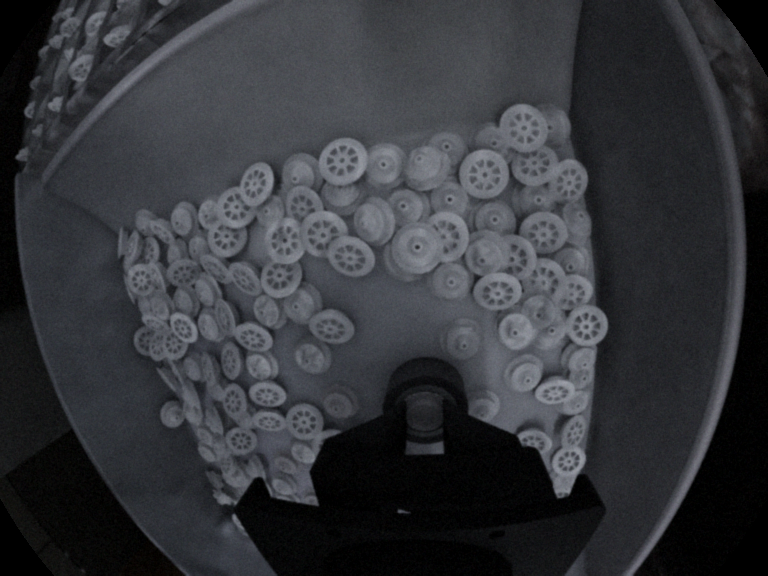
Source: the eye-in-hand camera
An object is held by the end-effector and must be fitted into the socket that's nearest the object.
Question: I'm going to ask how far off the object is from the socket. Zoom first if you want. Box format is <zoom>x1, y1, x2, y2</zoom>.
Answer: <zoom>370, 340, 480, 450</zoom>
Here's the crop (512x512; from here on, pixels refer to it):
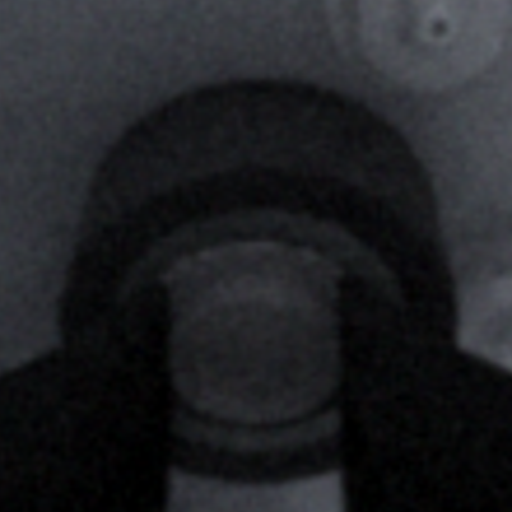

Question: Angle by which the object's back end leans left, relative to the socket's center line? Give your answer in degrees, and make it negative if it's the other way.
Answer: 0

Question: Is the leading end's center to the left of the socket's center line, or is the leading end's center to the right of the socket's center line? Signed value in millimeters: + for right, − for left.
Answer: 0

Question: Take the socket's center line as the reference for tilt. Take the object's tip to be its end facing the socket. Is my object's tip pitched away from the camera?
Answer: No.

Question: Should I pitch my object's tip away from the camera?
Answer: Yes.

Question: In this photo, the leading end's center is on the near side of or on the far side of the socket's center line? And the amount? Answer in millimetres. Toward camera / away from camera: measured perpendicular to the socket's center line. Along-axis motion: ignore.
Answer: near side, 7 mm

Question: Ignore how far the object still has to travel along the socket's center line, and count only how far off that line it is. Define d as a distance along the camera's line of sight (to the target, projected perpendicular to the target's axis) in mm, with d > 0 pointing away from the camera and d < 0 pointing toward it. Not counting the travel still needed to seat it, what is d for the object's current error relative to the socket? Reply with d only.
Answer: -7

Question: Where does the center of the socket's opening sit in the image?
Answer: x=258, y=338

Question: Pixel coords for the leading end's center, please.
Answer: x=255, y=325

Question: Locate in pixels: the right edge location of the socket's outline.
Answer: x=379, y=337

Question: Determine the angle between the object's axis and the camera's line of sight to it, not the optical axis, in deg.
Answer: 42°

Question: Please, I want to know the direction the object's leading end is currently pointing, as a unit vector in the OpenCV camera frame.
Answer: [0.12, -0.32, 0.94]

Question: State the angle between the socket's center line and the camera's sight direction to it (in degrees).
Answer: 35°

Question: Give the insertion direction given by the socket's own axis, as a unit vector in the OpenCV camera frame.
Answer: [0.13, -0.20, 0.97]

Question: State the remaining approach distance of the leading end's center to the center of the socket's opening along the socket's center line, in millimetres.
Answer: 7 mm

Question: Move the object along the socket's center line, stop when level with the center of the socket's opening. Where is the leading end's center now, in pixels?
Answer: x=256, y=294

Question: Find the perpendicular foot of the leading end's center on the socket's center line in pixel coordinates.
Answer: x=257, y=369
